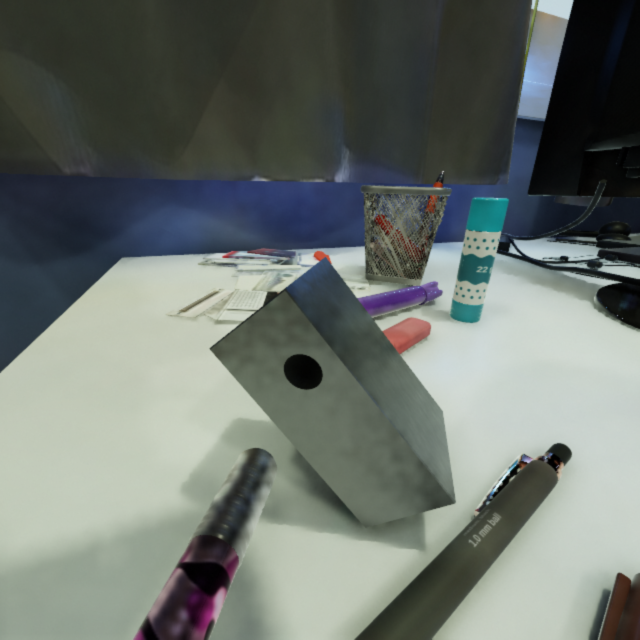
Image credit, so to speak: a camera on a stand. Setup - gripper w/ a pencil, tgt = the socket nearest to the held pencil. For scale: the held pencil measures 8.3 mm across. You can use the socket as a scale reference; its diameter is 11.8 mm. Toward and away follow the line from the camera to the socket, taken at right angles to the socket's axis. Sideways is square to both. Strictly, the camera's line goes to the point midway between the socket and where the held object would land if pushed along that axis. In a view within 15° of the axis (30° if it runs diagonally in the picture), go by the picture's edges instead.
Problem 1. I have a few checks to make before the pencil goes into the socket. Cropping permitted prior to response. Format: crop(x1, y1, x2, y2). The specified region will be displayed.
crop(50, 220, 430, 600)
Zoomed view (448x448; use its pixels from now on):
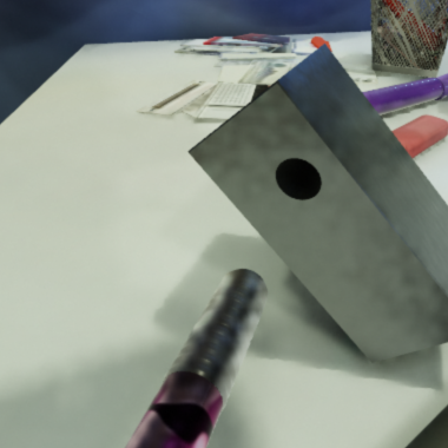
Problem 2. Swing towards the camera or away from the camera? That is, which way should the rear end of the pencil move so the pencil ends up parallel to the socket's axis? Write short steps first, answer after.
If it were straight, the pencil would be seen about 53° from end-on
It's seen about 46° from end-on
Its rear end leans 53 - 46 = 7° towards the camera, so its leading end points away from the camera
Answer: away
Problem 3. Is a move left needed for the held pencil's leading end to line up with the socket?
yes
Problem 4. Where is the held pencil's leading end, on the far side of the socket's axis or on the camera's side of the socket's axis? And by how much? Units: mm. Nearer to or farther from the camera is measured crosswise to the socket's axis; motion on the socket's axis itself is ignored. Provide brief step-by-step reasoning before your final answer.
Leading end at (246,286), socket at (298,179)
Gap along the axis ≈ 31.6 mm
Pushed straight in, it lands at (302,185)
Its miss has a component of 3.2 px away from the camera
Scale that way ≈ 3.29 px/mm
Offset = 3.2 / 3.29 = 1.0 mm
Answer: 1.0 mm to the far side
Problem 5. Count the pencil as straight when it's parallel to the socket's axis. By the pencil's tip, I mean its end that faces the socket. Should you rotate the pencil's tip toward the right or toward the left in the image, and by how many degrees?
Toward the right, 2°
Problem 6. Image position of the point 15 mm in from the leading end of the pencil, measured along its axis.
(205,368)
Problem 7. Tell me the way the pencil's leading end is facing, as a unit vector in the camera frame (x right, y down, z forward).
[0.17, -0.28, 0.94]
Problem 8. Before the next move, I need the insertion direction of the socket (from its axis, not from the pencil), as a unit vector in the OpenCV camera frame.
[0.26, -0.37, 0.89]
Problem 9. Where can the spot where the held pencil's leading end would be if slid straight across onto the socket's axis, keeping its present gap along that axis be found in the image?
(239,277)
